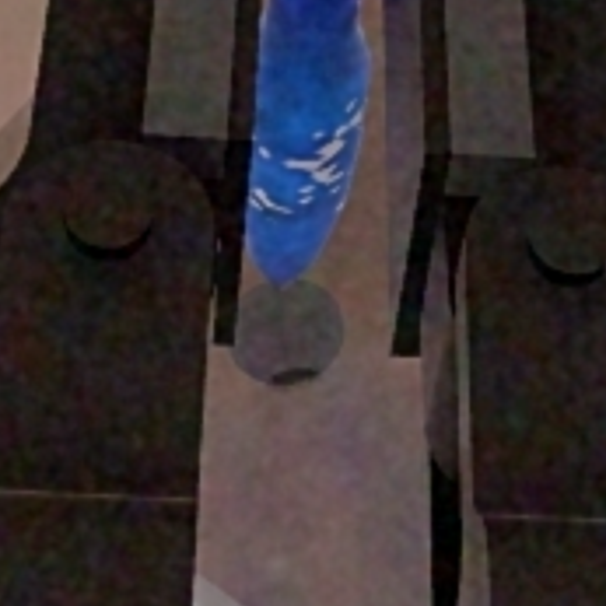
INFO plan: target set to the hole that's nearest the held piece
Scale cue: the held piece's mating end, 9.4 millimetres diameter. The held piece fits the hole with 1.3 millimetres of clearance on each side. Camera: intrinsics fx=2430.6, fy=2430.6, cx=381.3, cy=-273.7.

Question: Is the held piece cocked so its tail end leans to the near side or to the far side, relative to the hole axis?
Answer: Near side

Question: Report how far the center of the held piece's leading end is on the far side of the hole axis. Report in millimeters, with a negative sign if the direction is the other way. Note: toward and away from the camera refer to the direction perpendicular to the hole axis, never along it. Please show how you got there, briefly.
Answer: Leading end at [277, 283], hole at [285, 330]
Gap along the axis ≈ 7.7 mm
Pushed straight in, it lands at [284, 323]
Its miss has a component of 7.4 px to the far side
Scale that way ≈ 8.92 px/mm
Offset = 7.4 / 8.92 = 0.8 mm
So: 0.8

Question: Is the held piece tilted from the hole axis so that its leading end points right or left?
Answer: Left
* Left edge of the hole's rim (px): [225, 341]
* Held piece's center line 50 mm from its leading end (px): [311, 36]
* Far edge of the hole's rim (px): [277, 278]
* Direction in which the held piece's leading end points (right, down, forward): [-0.09, 0.59, 0.81]
